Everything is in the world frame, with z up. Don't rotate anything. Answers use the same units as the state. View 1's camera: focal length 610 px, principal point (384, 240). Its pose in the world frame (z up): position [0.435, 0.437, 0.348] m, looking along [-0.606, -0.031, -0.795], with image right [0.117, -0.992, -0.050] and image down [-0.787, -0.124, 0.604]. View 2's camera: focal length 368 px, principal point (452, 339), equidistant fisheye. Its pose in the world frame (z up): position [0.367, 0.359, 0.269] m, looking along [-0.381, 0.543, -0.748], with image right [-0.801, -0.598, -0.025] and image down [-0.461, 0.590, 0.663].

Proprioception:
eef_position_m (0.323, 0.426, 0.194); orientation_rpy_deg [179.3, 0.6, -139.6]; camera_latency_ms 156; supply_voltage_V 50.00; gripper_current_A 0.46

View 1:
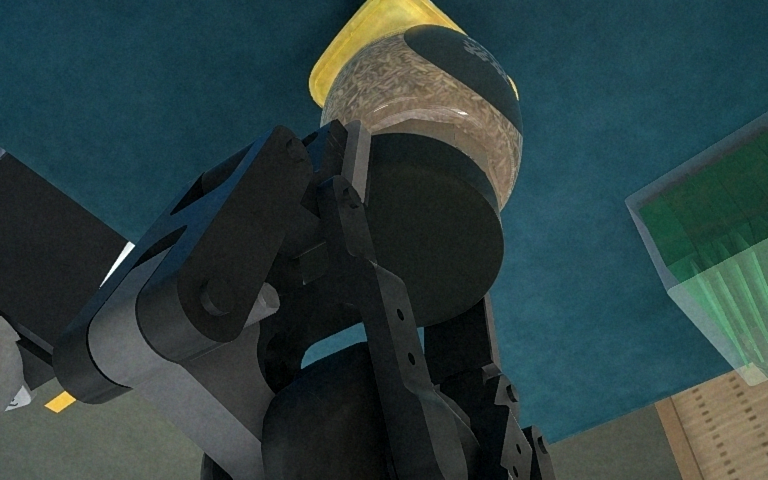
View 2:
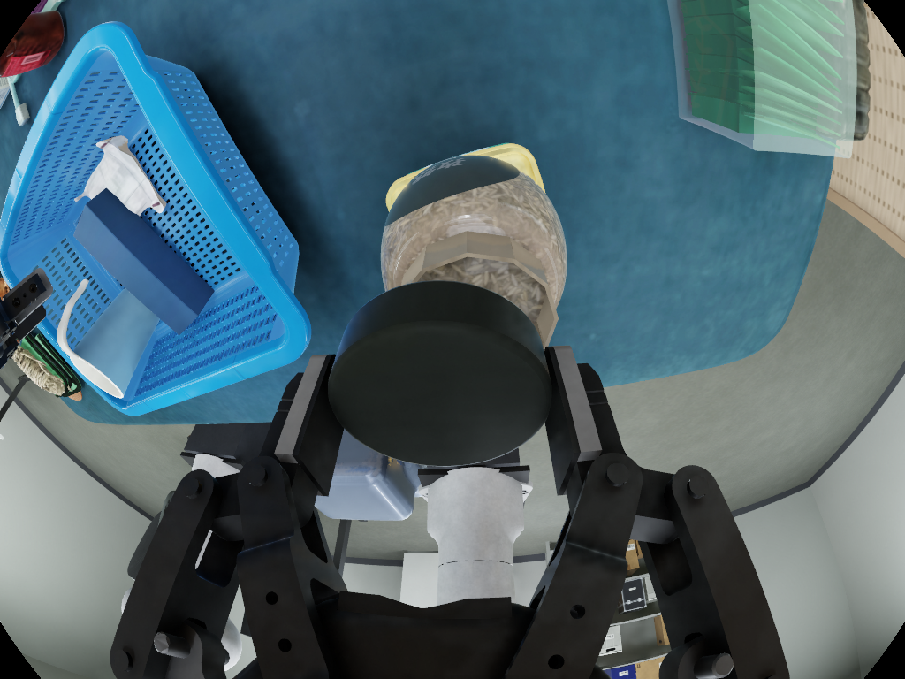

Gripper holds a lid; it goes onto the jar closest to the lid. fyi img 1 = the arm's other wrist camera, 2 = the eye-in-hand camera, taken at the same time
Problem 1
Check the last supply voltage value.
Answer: 50.00 V
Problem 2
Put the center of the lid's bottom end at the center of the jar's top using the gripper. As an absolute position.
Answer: (0.315, 0.418, 0.177)
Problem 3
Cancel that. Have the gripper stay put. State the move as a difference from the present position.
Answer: (0.000, 0.000, 0.000)
